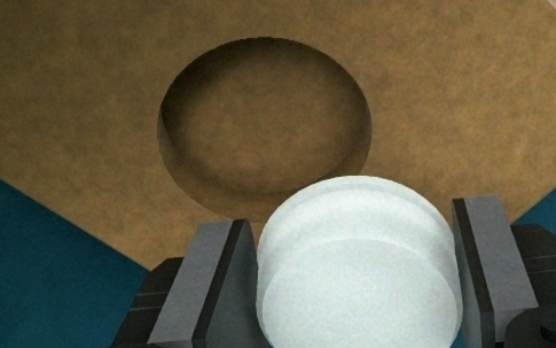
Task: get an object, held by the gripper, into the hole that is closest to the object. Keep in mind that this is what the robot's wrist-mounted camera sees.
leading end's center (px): (357, 258)
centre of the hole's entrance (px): (266, 136)
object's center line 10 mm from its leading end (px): (357, 296)
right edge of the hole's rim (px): (372, 126)
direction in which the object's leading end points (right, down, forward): [-0.03, -0.57, 0.82]
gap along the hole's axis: 22.9 mm
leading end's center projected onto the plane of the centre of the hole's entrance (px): (343, 178)
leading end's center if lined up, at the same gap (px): (270, 215)
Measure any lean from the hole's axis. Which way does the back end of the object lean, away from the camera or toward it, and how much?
Toward the camera, 3 degrees.
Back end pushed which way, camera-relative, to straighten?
Away from the camera.
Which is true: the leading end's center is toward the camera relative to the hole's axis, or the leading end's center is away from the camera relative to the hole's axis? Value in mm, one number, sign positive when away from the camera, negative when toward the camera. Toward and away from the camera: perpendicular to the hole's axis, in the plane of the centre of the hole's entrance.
10.0
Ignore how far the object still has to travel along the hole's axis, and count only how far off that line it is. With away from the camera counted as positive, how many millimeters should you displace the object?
-10.0 mm
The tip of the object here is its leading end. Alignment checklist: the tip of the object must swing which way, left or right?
left
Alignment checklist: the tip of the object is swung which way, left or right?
right
